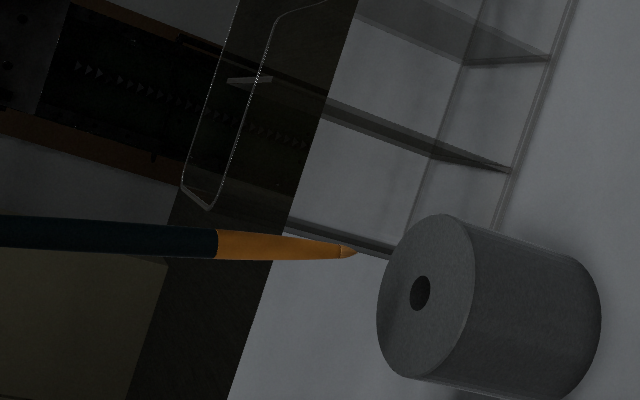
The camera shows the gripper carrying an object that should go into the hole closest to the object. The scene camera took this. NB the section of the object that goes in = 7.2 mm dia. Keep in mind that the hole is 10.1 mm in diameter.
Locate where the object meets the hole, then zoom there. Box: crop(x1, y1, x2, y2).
crop(260, 170, 460, 370)
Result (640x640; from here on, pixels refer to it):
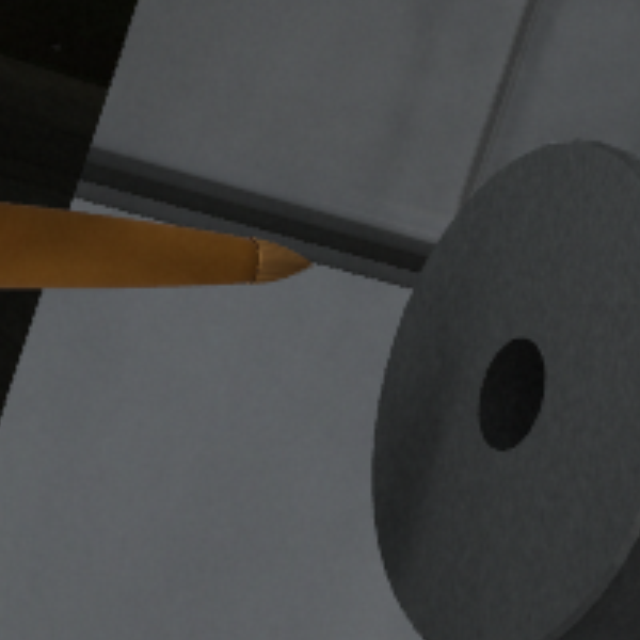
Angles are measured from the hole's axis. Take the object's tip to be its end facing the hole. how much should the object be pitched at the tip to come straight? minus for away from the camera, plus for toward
+6°
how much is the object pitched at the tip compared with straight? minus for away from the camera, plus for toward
-6°
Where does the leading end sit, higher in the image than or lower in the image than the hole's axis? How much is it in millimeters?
Higher, 6.0 mm
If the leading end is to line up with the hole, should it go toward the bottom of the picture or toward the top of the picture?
Down
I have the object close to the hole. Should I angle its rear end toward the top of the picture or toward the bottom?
Top
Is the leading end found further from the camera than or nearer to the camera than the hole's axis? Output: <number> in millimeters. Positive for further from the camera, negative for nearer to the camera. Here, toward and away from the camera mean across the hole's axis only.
5.6
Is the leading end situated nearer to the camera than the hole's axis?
No
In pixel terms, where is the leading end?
(312, 264)
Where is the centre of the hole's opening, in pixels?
(511, 394)
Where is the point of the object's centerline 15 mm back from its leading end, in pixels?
(159, 255)
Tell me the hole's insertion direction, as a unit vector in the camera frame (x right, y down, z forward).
[0.88, 0.28, 0.38]
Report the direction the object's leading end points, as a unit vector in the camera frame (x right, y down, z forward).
[0.88, 0.09, 0.47]
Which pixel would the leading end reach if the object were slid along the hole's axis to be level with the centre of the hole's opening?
(496, 318)
